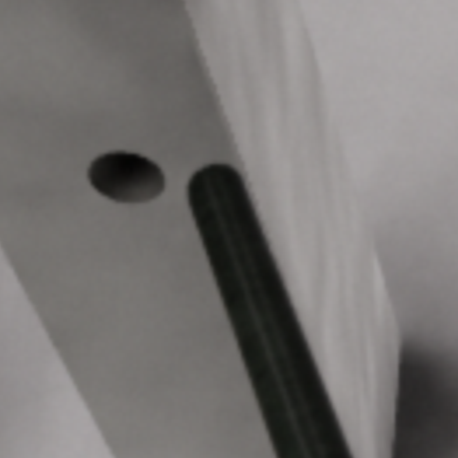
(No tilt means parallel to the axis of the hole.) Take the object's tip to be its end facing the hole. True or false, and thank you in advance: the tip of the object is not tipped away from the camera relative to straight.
False
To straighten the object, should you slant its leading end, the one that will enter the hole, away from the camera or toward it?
toward
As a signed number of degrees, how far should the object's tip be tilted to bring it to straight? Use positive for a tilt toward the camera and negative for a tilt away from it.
+8°
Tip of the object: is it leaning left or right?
Left.
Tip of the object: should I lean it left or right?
Right.
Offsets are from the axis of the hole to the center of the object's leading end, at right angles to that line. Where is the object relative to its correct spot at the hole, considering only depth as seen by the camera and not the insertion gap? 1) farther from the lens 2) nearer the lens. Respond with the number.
2
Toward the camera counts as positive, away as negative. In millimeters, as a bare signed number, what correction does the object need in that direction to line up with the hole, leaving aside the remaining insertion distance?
-6.5
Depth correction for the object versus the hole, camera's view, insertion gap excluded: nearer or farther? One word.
farther
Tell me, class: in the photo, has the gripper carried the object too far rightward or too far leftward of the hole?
It has carried it too far rightward.
